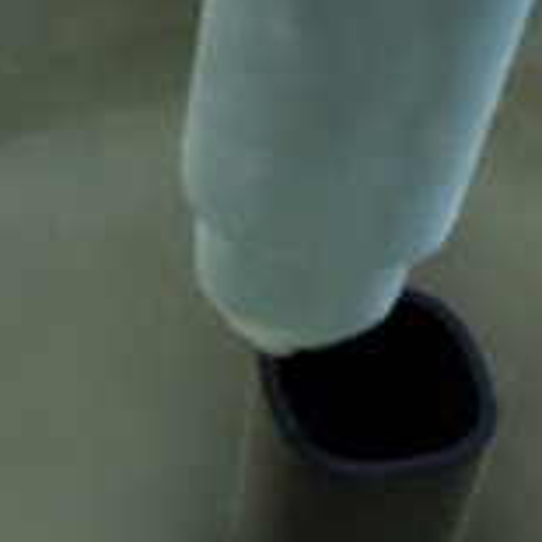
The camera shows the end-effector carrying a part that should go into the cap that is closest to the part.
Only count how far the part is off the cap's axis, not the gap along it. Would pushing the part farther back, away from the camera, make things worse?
No

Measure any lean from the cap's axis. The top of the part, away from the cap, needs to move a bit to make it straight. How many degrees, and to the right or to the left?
3° to the left

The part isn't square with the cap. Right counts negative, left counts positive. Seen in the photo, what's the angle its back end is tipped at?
-3°

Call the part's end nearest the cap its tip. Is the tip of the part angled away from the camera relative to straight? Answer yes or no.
yes

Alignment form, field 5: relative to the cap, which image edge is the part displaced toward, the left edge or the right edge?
Left edge

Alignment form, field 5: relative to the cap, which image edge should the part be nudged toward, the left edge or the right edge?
Right edge

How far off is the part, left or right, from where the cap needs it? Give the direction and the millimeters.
8.0 mm left
